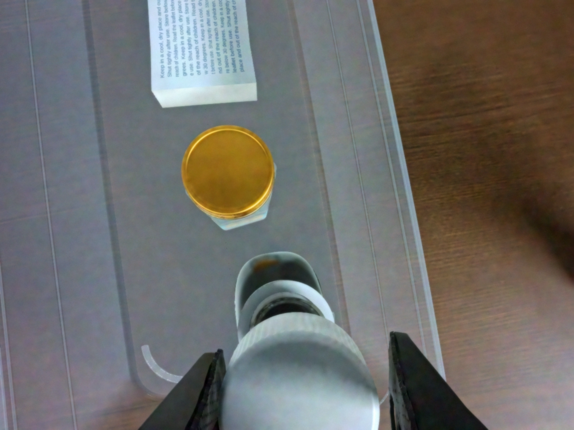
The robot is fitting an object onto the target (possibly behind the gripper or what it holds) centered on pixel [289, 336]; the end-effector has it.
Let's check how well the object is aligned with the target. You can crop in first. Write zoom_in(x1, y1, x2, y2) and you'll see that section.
zoom_in(190, 190, 430, 430)
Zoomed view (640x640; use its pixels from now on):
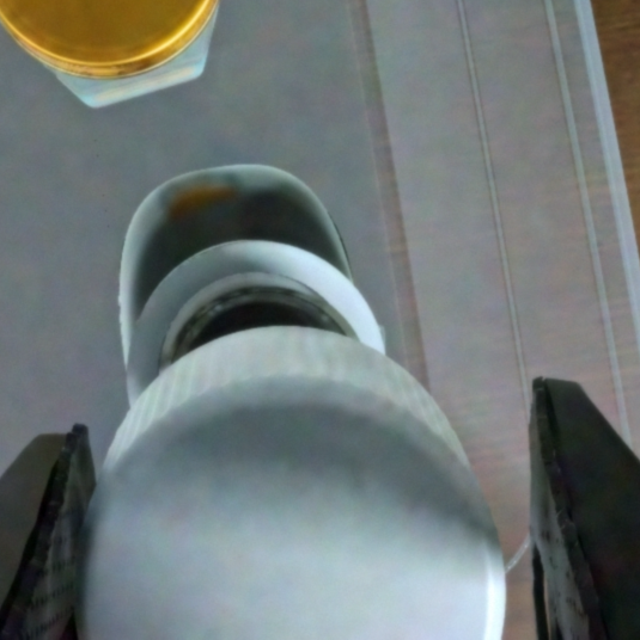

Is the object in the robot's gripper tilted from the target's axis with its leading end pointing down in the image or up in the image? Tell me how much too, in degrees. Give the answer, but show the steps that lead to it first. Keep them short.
Leading end at (285, 511)
10 mm back along its center line: (287, 561)
If it were straight, that would be at (296, 544)
The difference has a component of 17.5 px down in the image
At about 14.43 px/mm, that's 17.5 / 14.43 = 1.2 mm
Its rear end leans asin(1.2 / 10) = 7° that way, so its leading end points up in the image
Final answer: 7° up

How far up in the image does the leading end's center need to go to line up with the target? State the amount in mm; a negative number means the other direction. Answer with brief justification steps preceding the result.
Leading end at (285, 511), target at (265, 391)
Gap along the axis ≈ 25.6 mm
Pushed straight on, it lands at (265, 450)
Its miss has a component of 59.6 px down in the image
Scale that way ≈ 10.09 px/mm
Offset = 59.6 / 10.09 = 5.9 mm
Final answer: 5.9

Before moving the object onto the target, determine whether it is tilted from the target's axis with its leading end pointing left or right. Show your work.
Leading end at (285, 511)
10 mm back along its center line: (287, 561)
If it were straight, that would be at (296, 544)
The difference has a component of 8.7 px left
At about 13.81 px/mm, that's 8.7 / 13.81 = 0.6 mm
Its rear end leans asin(0.6 / 10) = 3° that way, so its leading end points right
Final answer: right

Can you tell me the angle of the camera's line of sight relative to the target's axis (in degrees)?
9

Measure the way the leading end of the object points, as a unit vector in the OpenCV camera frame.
[0.01, 0.01, 1.00]

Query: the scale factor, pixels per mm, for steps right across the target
9.8
